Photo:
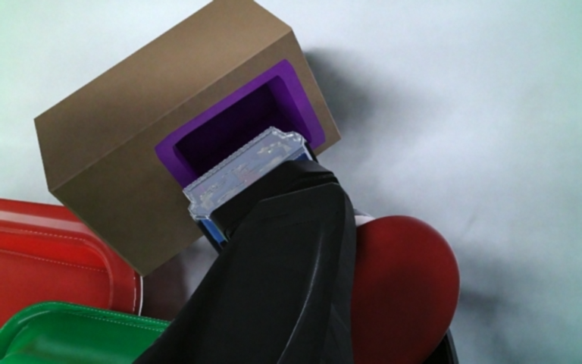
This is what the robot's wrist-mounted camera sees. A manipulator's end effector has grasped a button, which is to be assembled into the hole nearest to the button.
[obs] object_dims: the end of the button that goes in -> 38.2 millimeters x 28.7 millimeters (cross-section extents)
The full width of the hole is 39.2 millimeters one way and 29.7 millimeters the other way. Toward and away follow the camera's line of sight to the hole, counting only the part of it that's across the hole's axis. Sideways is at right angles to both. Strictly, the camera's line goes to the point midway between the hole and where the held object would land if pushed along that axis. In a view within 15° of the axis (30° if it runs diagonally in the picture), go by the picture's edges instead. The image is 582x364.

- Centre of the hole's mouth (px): (246, 143)

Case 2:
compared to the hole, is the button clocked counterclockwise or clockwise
clockwise
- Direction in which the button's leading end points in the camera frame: [-0.43, -0.31, 0.85]
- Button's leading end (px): (250, 192)
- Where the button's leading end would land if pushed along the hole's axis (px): (239, 176)

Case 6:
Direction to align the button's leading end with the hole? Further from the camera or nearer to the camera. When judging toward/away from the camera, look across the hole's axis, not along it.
Nearer

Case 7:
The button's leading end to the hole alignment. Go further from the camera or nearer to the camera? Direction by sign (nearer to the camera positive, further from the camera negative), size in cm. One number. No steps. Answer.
0.88

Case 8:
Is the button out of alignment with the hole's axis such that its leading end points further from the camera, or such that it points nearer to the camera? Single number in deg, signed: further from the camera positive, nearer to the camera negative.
12

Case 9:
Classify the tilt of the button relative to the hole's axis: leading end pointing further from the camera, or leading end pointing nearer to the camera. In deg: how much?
Further, 12 degrees

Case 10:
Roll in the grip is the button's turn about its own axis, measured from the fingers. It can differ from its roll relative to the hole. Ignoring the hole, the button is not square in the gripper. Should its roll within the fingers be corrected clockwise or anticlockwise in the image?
Anticlockwise

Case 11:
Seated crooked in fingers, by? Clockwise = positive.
+7°

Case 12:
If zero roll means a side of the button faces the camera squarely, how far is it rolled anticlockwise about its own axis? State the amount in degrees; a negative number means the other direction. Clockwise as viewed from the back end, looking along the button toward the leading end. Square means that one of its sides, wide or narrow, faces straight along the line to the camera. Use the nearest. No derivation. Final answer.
-14
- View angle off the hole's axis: 37 degrees
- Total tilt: 14 degrees
